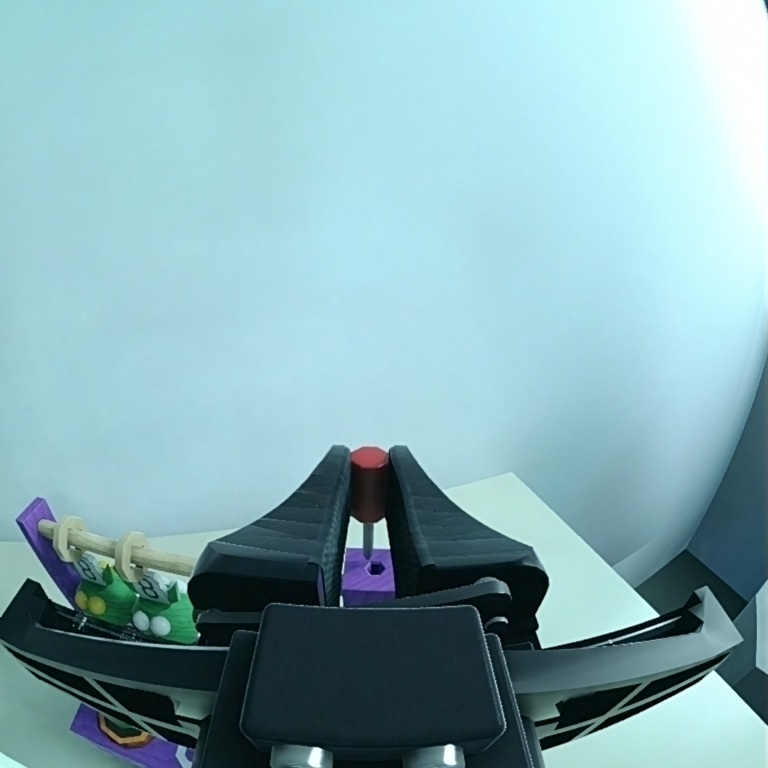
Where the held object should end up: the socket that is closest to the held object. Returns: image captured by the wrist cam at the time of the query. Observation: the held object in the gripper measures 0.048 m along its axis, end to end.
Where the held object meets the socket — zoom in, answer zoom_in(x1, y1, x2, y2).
zoom_in(330, 490, 440, 600)
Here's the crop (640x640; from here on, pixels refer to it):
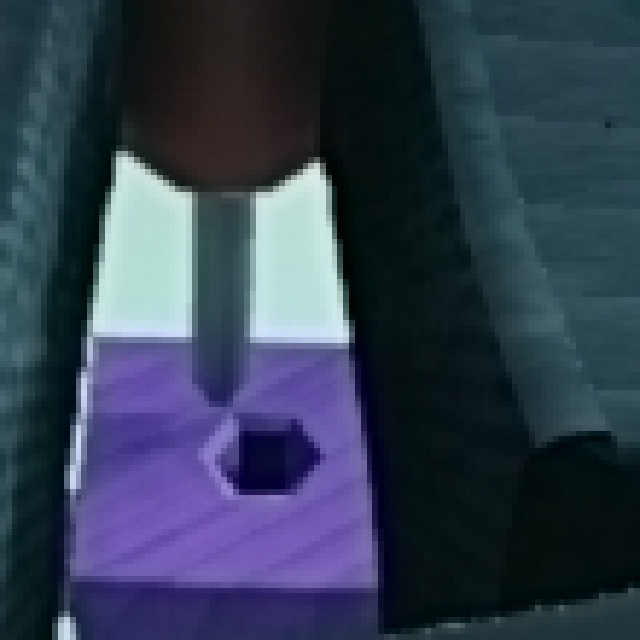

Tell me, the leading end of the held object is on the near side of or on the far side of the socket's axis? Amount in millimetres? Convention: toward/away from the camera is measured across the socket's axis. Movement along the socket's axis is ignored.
2.9 mm to the far side

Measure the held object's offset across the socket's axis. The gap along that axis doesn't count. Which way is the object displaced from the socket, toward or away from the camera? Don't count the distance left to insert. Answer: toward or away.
away

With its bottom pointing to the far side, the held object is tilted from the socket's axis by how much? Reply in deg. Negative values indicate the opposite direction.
-0.9

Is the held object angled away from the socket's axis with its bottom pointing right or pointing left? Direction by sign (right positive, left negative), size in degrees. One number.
-1.0

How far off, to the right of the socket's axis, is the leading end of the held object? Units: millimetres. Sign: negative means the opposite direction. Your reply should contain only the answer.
-2.7

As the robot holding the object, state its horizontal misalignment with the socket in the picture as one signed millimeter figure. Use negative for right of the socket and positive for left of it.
+2.7 mm
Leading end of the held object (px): (219, 397)
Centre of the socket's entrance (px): (260, 455)
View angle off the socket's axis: 39.5°
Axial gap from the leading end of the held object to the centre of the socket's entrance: 2.7 mm
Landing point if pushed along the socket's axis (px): (220, 423)
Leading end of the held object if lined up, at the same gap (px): (261, 429)
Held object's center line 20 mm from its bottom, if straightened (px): (217, 184)
